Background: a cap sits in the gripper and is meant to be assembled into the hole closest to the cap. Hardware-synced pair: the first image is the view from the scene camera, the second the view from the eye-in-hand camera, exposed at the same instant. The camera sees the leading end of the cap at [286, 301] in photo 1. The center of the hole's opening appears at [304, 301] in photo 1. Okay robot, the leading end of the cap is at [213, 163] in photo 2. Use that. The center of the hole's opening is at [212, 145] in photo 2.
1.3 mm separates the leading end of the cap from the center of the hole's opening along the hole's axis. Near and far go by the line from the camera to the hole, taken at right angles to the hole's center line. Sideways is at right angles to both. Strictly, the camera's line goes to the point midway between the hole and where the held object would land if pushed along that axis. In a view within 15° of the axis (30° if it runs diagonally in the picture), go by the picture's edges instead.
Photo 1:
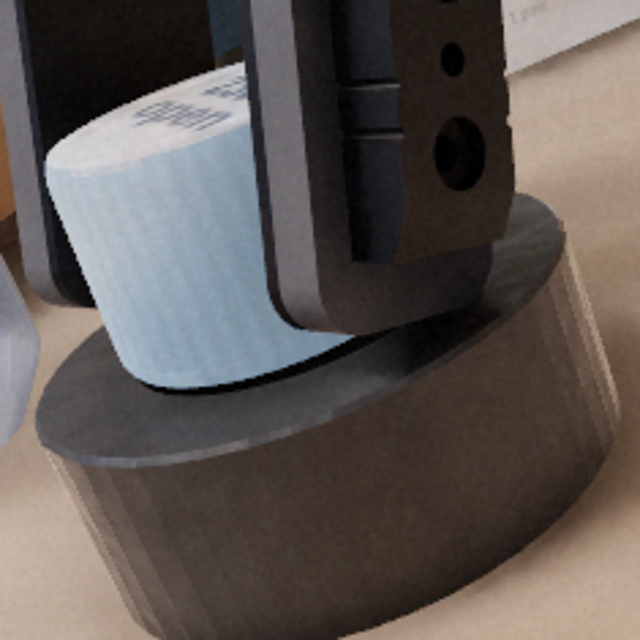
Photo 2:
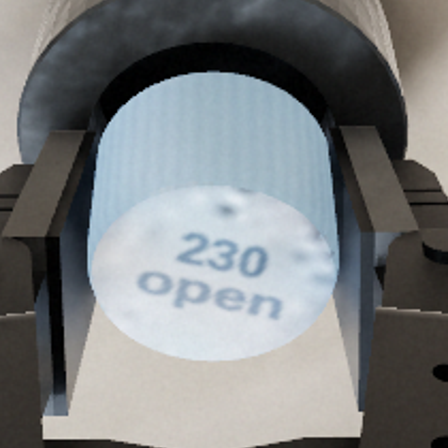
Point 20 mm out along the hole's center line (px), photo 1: [233, 126]
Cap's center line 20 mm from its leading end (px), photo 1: [214, 123]
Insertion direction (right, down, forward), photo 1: [0.27, 0.90, 0.35]
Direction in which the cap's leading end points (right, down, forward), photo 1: [0.27, 0.89, 0.36]
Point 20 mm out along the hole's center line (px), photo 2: [209, 245]
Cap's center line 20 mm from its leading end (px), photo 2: [212, 265]
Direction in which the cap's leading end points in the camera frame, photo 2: [0.00, -0.50, 0.87]
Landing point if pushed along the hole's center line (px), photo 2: [213, 157]
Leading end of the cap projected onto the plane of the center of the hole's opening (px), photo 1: [290, 311]

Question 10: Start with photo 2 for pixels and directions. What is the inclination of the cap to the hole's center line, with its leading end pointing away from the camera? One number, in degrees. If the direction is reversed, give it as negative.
0

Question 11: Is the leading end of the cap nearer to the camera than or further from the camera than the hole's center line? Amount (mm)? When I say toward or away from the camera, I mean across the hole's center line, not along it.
Further, 2.2 mm

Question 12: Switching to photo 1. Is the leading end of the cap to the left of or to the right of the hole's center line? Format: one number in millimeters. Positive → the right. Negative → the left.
-1.7

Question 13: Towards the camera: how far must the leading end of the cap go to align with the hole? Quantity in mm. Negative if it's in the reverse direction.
-1.5

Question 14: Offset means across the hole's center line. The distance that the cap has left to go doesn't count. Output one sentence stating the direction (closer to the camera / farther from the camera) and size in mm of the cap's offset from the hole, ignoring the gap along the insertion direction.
The cap is 1.5 mm closer to the camera.
